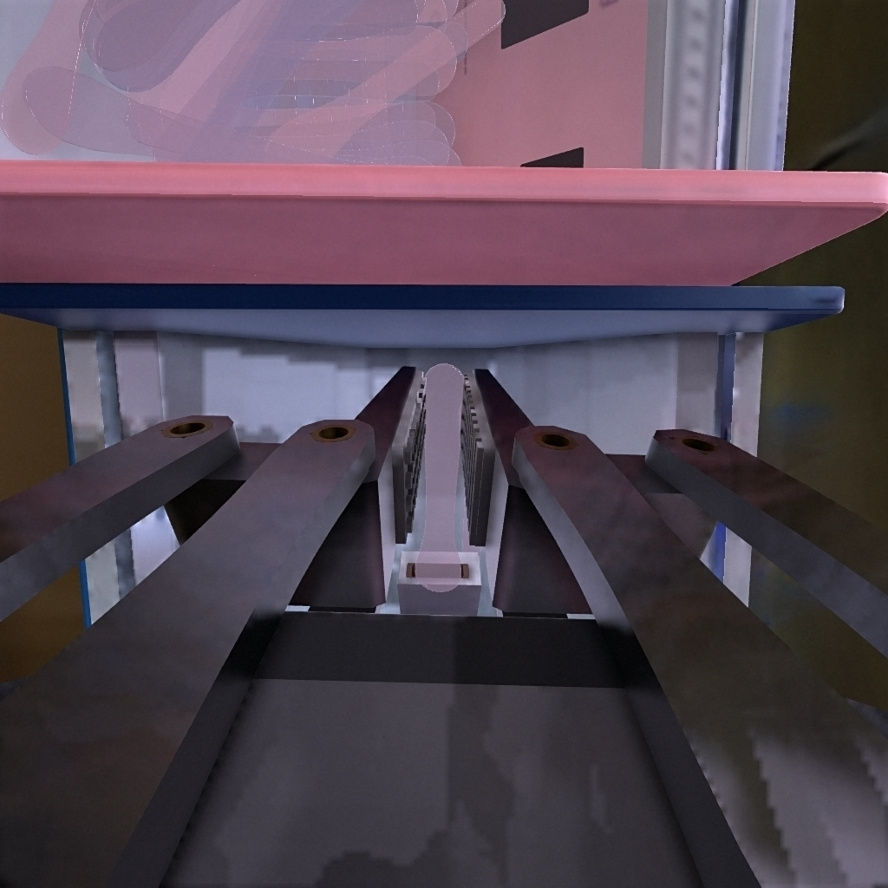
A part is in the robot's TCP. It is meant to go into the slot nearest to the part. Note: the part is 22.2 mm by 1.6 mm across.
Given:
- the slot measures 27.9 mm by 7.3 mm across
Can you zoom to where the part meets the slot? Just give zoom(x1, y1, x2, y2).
zoom(340, 480, 550, 690)
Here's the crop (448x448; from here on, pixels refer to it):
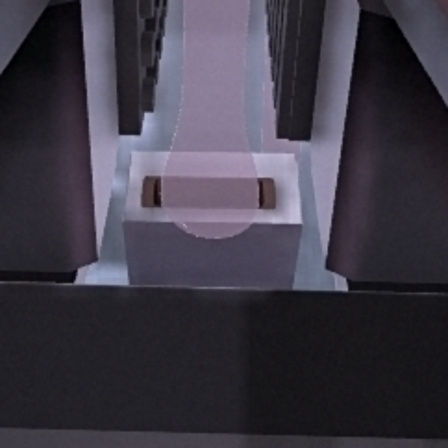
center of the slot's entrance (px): (208, 192)
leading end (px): (208, 235)
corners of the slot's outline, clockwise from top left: (154, 178), (263, 180), (264, 206), (152, 204)
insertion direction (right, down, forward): [-0.02, 0.80, 0.60]
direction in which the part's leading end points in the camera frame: [-0.03, 0.81, 0.59]
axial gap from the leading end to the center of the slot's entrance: 1.4 mm
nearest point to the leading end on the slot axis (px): (208, 189)
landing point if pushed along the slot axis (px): (208, 239)
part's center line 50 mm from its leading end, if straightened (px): (211, 98)

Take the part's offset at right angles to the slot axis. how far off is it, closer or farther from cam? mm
closer, 12.4 mm

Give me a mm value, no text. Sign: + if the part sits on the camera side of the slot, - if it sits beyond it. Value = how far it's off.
12.4

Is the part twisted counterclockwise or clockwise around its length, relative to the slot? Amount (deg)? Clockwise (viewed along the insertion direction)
clockwise, 6 degrees

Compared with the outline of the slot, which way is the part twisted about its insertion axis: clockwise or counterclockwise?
It's twisted clockwise.

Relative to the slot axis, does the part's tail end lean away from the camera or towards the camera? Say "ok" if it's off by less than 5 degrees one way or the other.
ok
